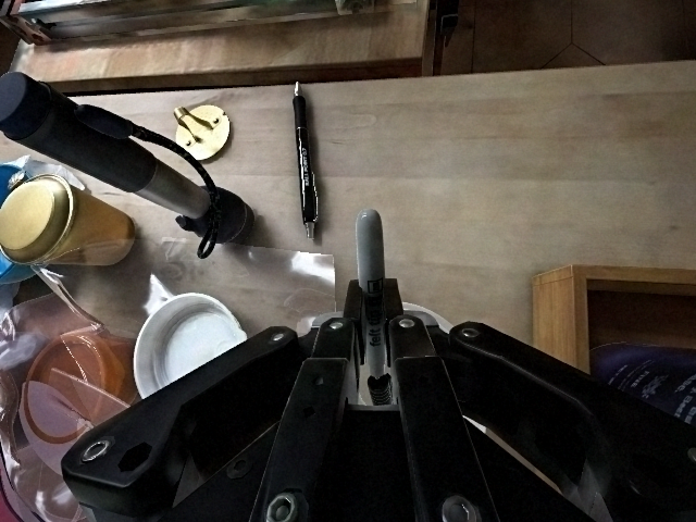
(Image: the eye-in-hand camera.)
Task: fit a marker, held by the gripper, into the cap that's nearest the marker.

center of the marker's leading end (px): (377, 378)
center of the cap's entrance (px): (377, 381)
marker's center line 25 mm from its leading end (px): (375, 349)
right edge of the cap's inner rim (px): (386, 379)
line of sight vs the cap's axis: 35.7°
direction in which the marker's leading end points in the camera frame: [0.09, 0.83, 0.56]
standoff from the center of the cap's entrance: 2.8 mm
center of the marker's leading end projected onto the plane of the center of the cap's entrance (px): (377, 381)
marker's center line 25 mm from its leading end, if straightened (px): (370, 348)
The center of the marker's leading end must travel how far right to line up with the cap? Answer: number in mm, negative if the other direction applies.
-0.1
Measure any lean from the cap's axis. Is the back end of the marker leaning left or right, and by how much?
Right, 5.7°
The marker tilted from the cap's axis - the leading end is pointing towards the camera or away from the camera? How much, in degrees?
2.3° away
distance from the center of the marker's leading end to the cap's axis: 0.1 mm
